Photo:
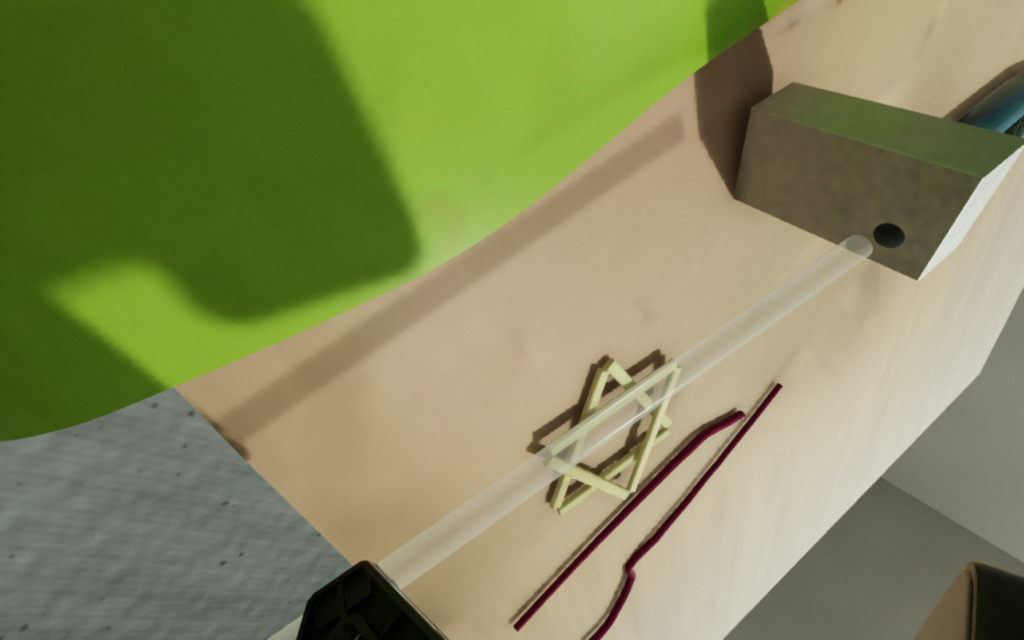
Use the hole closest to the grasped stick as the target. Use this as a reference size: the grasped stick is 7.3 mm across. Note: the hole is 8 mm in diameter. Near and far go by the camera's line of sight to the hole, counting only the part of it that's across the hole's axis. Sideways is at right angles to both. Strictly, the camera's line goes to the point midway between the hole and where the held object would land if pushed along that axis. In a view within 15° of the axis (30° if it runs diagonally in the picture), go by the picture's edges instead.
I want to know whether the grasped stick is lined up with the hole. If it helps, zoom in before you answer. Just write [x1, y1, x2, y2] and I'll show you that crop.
[750, 140, 940, 330]
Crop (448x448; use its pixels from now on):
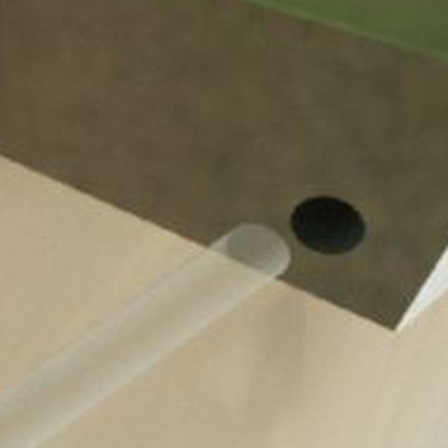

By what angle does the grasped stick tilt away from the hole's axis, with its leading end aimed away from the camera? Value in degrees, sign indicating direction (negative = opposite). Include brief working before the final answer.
Leading end at x=257, y=251
30 mm back along its center line: x=80, y=375
If it were straight, that would be at x=96, y=379
The difference has a component of 8.4 px away from the camera
At about 6.35 px/mm, that's 8.4 / 6.35 = 1.3 mm
Its rear end leans asin(1.3 / 30) = 2° that way, so its leading end points toward the camera
=> -2

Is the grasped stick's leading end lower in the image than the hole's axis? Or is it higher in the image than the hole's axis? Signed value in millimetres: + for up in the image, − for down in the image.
+2.8

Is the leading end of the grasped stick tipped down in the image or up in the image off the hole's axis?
Down

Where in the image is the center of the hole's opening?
x=326, y=225

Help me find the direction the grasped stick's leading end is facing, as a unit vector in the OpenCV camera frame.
[0.83, -0.51, 0.21]

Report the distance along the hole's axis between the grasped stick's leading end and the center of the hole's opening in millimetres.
10.9 mm

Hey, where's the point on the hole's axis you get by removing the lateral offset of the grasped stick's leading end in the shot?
x=273, y=269

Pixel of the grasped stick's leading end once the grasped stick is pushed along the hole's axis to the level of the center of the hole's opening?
x=310, y=208
